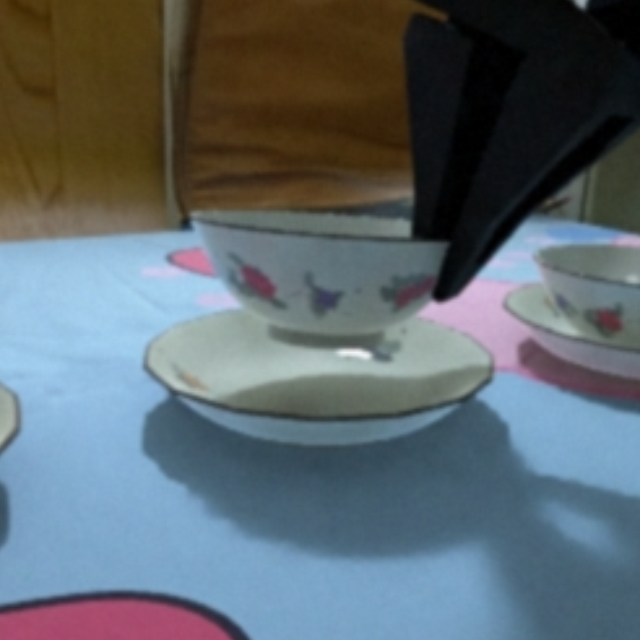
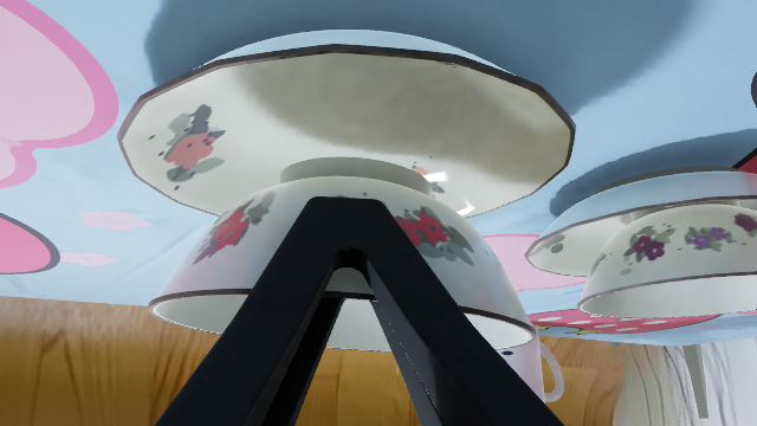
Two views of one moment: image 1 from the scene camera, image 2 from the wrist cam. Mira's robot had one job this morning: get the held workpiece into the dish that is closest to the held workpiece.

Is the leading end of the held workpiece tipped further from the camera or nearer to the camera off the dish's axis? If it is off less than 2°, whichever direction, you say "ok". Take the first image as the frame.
nearer
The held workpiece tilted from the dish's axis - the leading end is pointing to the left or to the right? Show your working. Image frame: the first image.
Leading end at (326, 335)
30 mm back along its center line: (331, 244)
If it were straight, that would be at (329, 245)
The difference has a component of 2.8 px to the right
At about 3.12 px/mm, that's 2.8 / 3.12 = 0.9 mm
Its back end leans asin(0.9 / 30) = 2° that way, so its leading end points to the left
Final answer: left
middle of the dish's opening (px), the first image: (321, 348)
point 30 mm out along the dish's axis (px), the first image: (324, 260)
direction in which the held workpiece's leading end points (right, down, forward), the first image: [-0.07, 0.98, 0.21]
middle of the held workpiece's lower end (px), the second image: (355, 187)
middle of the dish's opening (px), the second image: (351, 171)
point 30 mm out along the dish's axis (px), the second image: (352, 281)
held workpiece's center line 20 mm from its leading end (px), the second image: (349, 261)
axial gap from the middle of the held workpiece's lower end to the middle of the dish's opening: 5.4 mm
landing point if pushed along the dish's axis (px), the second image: (355, 168)
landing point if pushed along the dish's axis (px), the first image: (325, 350)
